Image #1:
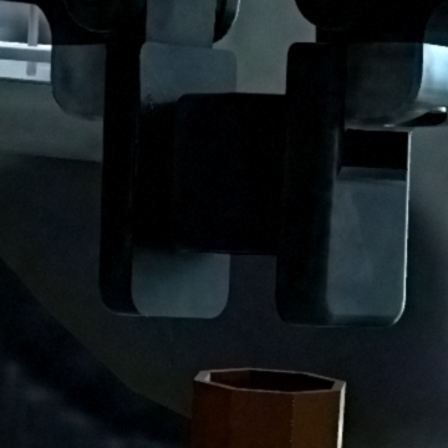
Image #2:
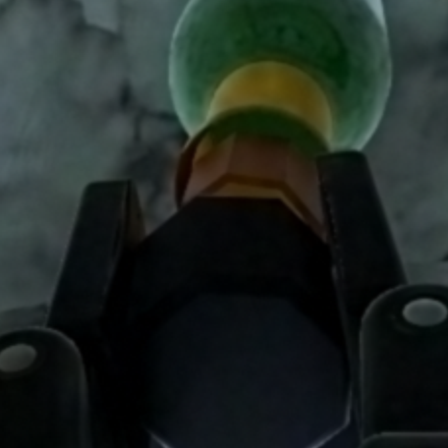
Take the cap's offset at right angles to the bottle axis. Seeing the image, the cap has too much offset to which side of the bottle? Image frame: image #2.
The left
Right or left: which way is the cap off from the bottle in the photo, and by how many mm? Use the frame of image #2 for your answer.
Left, 1.0 mm
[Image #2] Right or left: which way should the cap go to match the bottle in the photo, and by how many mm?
Right, 1.0 mm
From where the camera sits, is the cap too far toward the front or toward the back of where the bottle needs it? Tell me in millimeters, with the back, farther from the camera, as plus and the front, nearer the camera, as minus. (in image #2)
-3.1 mm
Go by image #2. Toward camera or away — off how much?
3.1 mm toward the camera.
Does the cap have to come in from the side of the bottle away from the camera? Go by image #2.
No
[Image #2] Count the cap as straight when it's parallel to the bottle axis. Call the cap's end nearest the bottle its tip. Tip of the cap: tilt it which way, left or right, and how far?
7° to the right
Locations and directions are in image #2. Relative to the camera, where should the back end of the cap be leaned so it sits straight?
Toward the camera
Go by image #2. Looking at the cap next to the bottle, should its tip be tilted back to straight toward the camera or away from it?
Its tip should be tilted back away from the camera.
